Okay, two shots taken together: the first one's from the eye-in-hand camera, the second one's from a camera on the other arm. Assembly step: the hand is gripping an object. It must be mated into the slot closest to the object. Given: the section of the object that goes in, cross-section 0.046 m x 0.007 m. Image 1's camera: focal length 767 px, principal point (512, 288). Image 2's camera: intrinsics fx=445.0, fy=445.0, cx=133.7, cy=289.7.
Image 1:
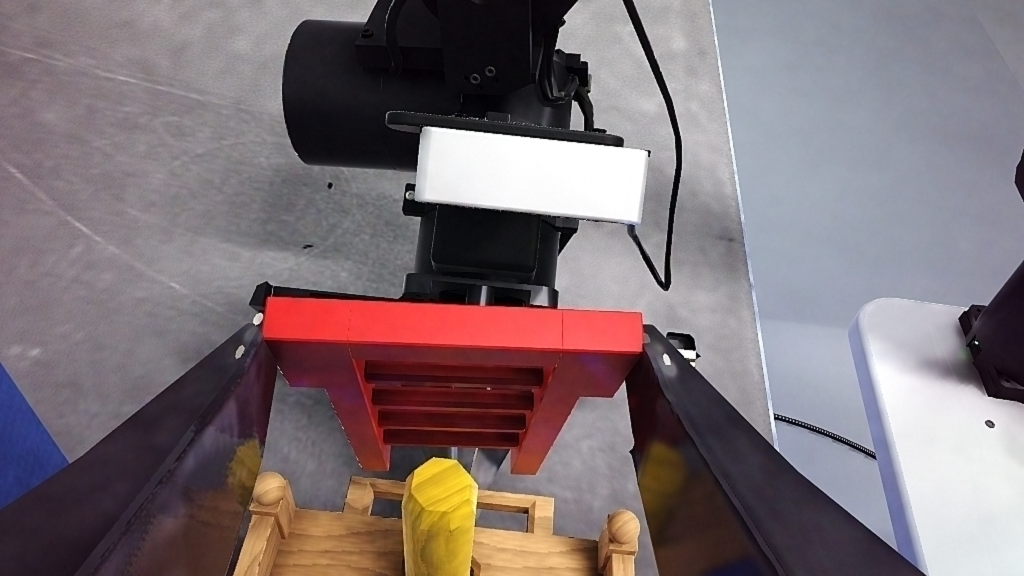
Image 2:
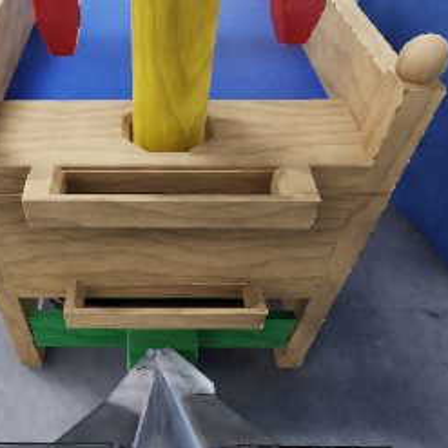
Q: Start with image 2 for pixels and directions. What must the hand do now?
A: Tilt the object's top 3° to the right and 17° nearer to the camera, pivoting on its leading end. Twist it 5° clockwise, as seen from its top. Then push it straight in.
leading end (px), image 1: (450, 463)
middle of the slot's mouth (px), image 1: (449, 507)
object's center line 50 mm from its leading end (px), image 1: (452, 414)
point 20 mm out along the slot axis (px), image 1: (450, 474)
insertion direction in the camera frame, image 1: [-0.08, 0.67, 0.74]
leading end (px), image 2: (178, 49)
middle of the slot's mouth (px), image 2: (169, 178)
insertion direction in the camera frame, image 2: [0.01, 0.63, 0.77]
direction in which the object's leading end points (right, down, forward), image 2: [0.04, 0.84, 0.55]
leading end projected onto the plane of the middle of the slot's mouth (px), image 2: (170, 178)
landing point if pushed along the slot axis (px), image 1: (448, 508)
